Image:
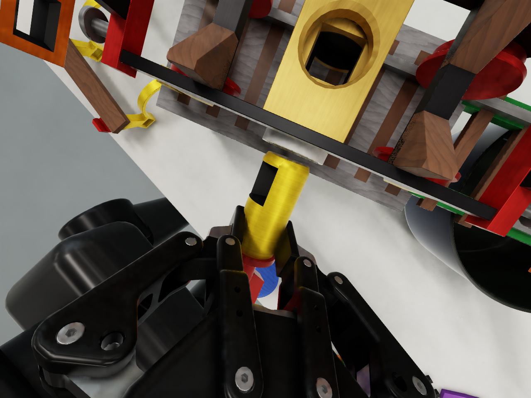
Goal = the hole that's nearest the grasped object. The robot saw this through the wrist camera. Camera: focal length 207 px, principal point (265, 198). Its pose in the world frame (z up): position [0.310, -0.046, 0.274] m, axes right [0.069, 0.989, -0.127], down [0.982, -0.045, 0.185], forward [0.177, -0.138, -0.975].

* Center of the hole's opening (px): (292, 151)
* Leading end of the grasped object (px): (288, 158)
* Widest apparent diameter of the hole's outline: 56 px
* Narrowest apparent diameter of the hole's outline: 1 px
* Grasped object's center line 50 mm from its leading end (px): (261, 225)
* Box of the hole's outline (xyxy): [267, 140, 318, 162]
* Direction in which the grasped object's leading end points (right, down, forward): [0.36, -0.89, -0.27]
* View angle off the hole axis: 89°
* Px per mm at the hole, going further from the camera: 0.0
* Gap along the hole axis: 5.0 mm
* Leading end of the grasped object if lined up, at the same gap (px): (289, 159)

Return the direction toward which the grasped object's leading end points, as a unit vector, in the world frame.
[-0.90, 0.43, 0.05]

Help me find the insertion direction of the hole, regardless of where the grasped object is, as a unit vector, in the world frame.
[-0.89, 0.46, 0.02]

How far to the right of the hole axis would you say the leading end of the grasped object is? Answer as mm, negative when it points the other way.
0.0
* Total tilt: 3°
